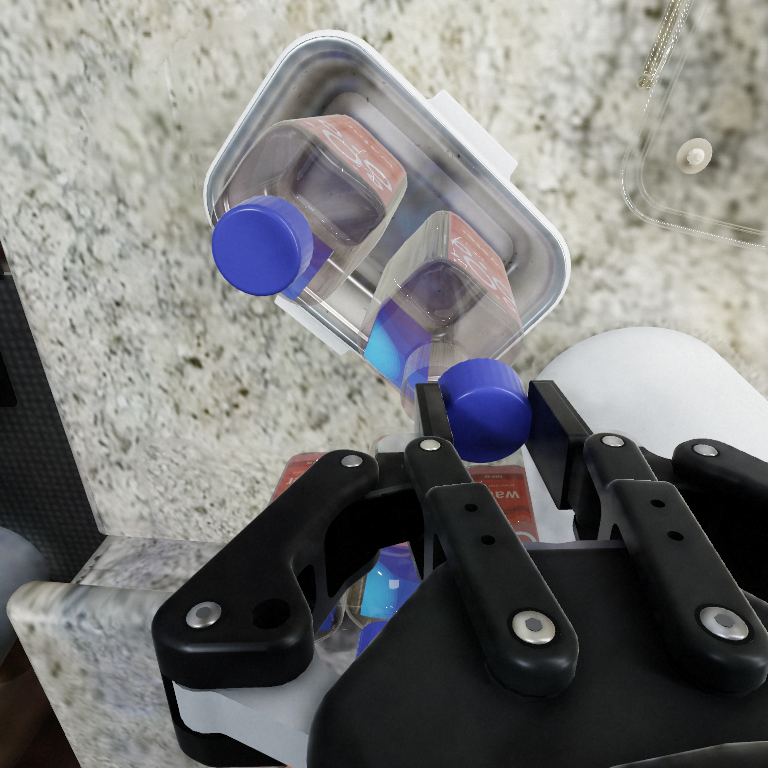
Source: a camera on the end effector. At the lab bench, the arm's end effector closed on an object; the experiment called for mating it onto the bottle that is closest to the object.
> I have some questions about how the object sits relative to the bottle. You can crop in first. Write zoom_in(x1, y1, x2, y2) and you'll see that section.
zoom_in(320, 270, 600, 550)
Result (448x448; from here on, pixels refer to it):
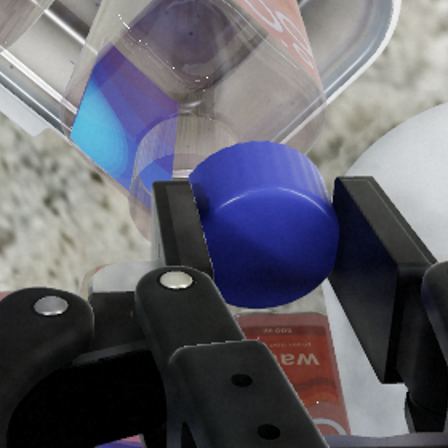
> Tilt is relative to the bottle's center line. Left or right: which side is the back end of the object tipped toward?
Right
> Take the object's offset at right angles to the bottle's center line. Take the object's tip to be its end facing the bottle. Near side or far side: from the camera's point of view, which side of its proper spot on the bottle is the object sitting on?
Near side
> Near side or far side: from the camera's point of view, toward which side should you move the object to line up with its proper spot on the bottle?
Far side
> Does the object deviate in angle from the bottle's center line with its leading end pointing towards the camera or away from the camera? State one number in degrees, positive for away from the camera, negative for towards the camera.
-6
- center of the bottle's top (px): (185, 204)
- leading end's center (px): (251, 205)
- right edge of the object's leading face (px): (326, 199)
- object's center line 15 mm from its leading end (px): (263, 248)
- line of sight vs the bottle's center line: 29°
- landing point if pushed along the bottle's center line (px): (249, 182)
